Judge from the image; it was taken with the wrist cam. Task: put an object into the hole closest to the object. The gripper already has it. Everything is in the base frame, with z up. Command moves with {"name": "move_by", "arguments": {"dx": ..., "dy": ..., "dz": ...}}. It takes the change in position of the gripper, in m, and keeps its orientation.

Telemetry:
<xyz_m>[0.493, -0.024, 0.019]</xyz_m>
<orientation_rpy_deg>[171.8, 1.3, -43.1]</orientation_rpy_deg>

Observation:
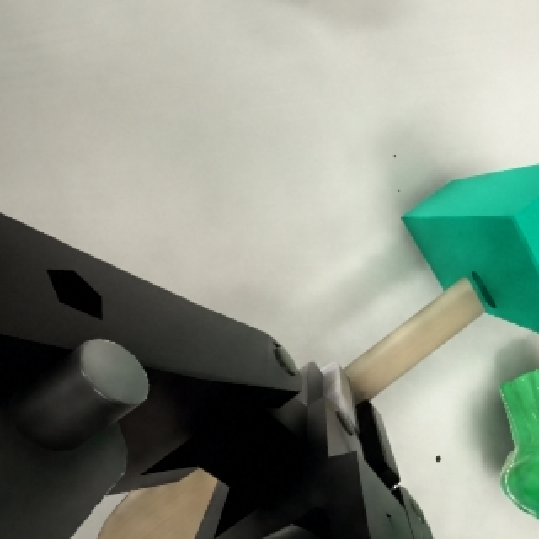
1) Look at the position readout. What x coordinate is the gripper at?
0.493 m
